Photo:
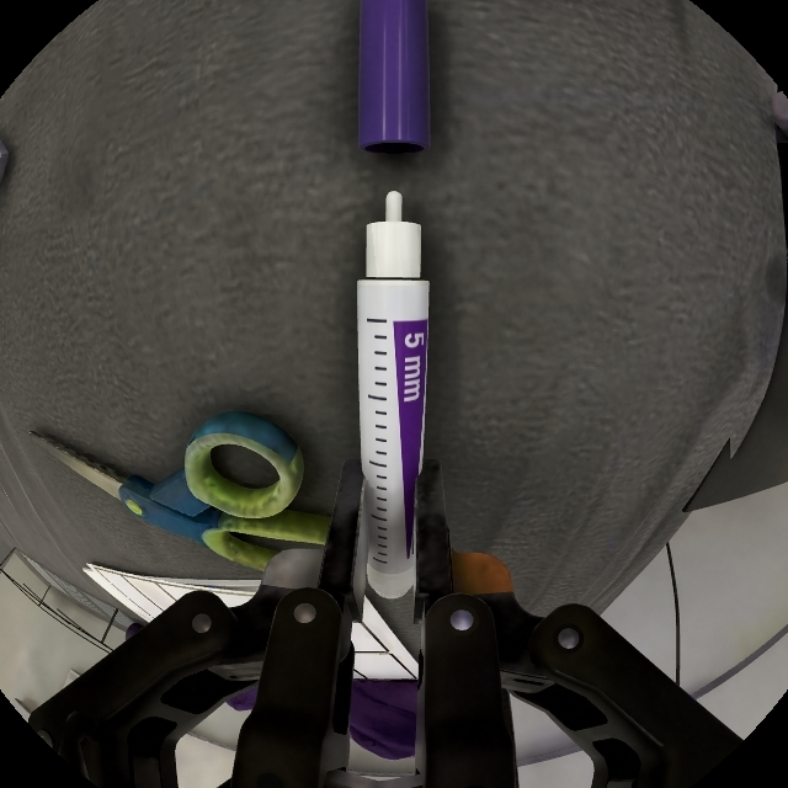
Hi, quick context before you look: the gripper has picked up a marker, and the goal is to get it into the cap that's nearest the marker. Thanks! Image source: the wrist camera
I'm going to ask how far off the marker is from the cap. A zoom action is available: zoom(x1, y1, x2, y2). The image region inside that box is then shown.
zoom(200, 40, 540, 380)
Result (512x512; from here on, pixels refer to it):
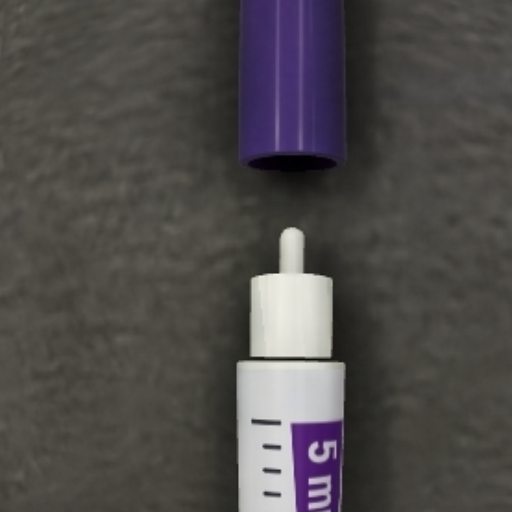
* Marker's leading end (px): (292, 227)
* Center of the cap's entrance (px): (292, 163)
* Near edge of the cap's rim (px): (292, 154)
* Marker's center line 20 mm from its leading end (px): (291, 364)
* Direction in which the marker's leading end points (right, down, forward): [0.01, -0.94, -0.33]
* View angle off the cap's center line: 78°
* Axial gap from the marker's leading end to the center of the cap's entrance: 10 mm
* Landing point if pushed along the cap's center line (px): (292, 161)

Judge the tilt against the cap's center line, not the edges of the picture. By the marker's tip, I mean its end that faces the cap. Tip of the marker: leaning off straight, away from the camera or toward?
Away

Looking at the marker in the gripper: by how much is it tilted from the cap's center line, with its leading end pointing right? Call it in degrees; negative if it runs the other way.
1
